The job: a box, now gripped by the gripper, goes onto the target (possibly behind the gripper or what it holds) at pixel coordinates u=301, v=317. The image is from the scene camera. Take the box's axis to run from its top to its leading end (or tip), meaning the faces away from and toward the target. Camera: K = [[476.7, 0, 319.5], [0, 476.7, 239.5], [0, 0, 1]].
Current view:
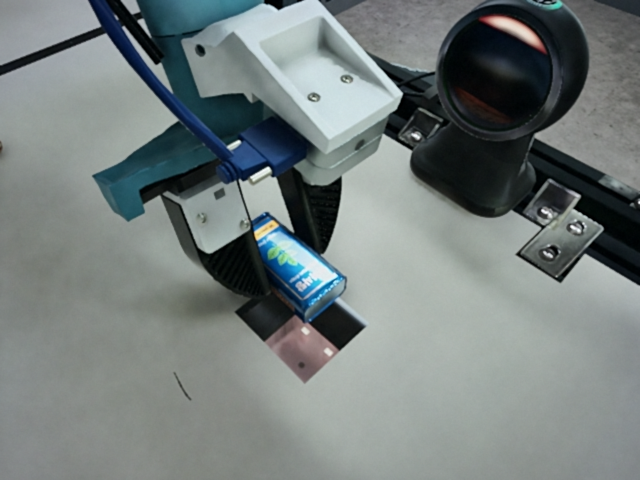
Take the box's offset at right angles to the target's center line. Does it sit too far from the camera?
Yes.
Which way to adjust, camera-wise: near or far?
Near.
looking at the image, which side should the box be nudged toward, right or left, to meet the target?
right
